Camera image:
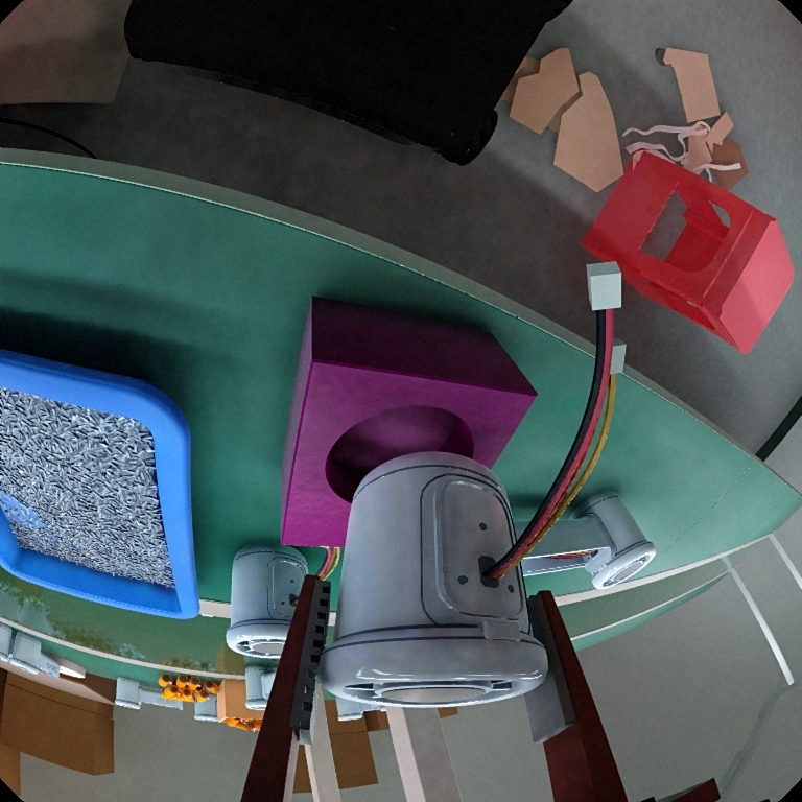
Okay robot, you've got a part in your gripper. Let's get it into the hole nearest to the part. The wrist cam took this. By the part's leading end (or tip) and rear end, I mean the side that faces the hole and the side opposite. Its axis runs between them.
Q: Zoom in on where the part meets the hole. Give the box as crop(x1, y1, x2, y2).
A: crop(210, 230, 690, 710)
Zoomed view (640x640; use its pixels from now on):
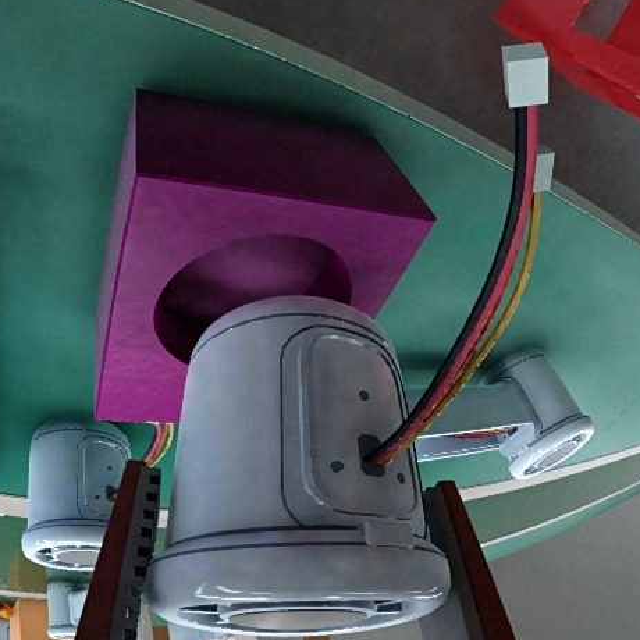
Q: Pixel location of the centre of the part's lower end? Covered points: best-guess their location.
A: (292, 359)
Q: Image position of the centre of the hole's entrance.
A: (255, 313)
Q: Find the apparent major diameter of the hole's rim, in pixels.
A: 202 px
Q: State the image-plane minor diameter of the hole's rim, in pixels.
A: 132 px
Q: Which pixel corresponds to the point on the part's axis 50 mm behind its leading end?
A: (297, 555)
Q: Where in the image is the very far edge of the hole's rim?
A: (273, 367)
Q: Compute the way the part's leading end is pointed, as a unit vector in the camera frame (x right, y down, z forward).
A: [0.03, -0.60, 0.80]
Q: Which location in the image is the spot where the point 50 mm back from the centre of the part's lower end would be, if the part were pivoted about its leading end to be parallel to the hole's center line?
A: (352, 550)
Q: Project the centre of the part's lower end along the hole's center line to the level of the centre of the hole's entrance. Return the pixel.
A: (281, 322)
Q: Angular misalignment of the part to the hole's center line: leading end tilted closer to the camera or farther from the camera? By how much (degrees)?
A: farther, 5°
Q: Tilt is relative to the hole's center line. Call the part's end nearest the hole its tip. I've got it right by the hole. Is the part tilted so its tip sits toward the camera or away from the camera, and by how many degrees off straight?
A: Tip away from the camera, 5°
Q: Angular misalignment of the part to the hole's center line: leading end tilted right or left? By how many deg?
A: right, 12°
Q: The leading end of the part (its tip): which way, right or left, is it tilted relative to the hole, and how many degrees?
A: Right, 12°
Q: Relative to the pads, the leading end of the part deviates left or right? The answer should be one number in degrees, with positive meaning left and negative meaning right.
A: 0
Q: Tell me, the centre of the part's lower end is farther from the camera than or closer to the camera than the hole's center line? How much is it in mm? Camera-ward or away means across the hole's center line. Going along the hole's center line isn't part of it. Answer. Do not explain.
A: farther, 6.4 mm
